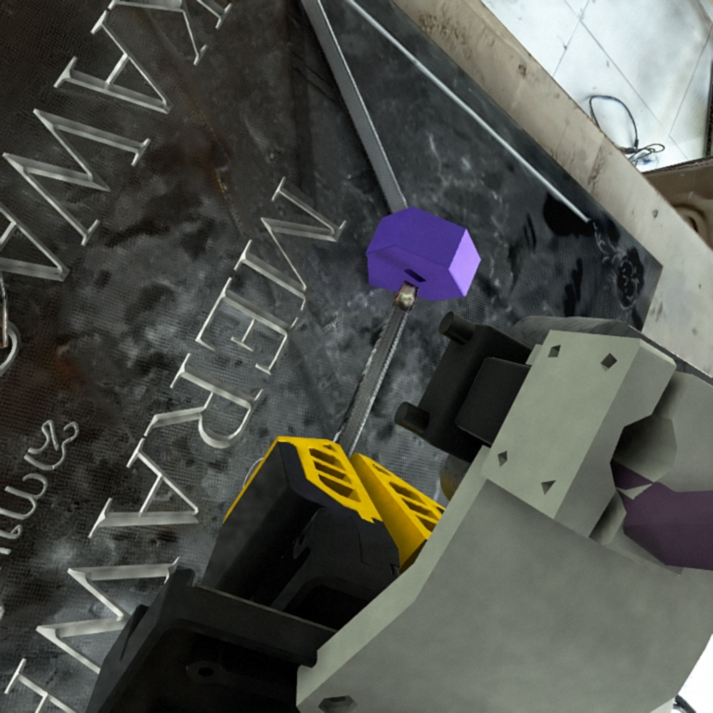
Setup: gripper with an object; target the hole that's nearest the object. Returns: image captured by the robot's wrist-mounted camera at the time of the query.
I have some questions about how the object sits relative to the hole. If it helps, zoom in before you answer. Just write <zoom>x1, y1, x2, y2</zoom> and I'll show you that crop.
<zoom>330, 240, 470, 380</zoom>
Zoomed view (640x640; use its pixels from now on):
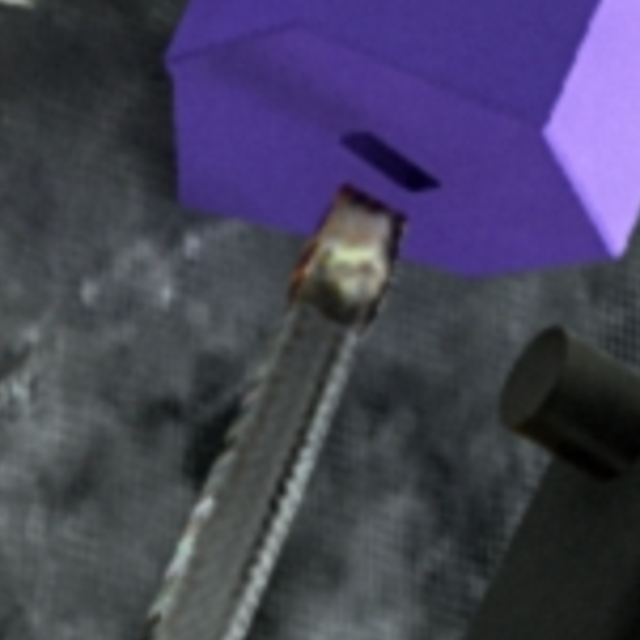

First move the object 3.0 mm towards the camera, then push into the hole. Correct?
No. That move goes the wrong way. Twist the object 10° clockwise, as seen from its tail end. Shift the object 3.0 mm away from the camera. Then push it straight in.

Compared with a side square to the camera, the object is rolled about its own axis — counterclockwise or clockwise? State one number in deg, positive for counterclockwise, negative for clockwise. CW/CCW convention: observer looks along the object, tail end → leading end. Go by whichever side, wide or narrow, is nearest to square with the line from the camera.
-19
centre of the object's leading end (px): x=376, y=200
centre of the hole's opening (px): x=388, y=162
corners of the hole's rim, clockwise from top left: x=331, y=137, x=366, y=129, x=445, y=186, x=409, y=193
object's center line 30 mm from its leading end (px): x=235, y=534
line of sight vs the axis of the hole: 68°
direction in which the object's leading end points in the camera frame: [0.39, -0.90, 0.21]
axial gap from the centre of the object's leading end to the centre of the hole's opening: 4.6 mm
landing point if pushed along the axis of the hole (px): x=398, y=150
